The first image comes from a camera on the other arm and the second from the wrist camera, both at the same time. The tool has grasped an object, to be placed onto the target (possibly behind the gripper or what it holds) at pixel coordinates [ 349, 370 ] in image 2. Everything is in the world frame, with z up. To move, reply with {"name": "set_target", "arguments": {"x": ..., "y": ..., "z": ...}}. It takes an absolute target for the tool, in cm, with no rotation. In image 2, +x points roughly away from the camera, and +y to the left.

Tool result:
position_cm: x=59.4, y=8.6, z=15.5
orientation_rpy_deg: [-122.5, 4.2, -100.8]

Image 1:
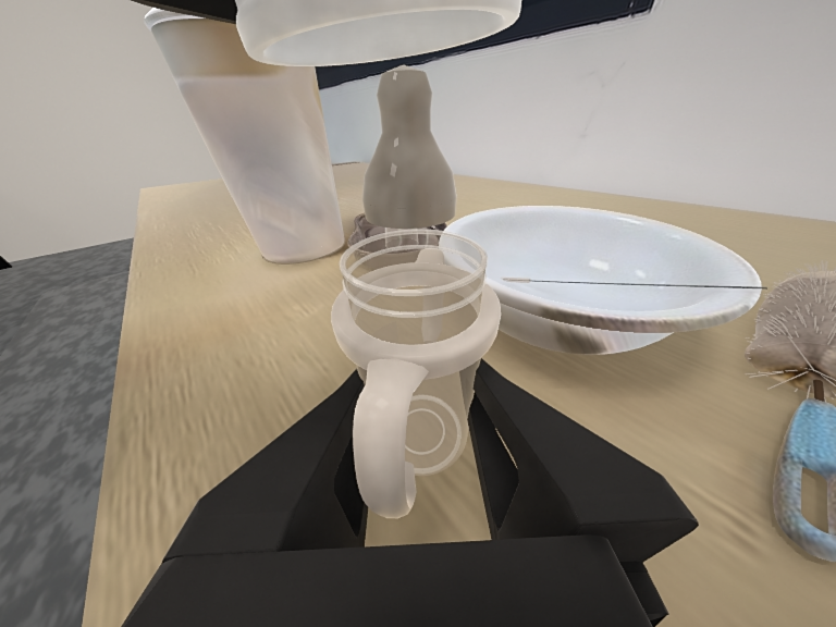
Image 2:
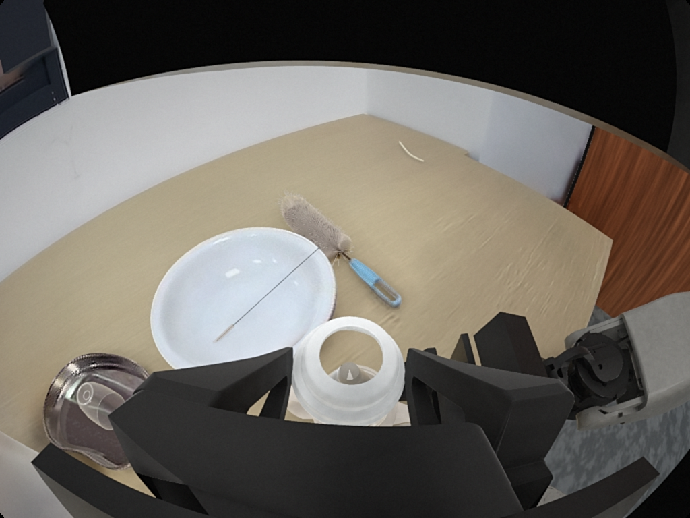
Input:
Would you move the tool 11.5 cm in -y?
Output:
{"name": "set_target", "arguments": {"x": 59.4, "y": -2.9, "z": 15.5}}
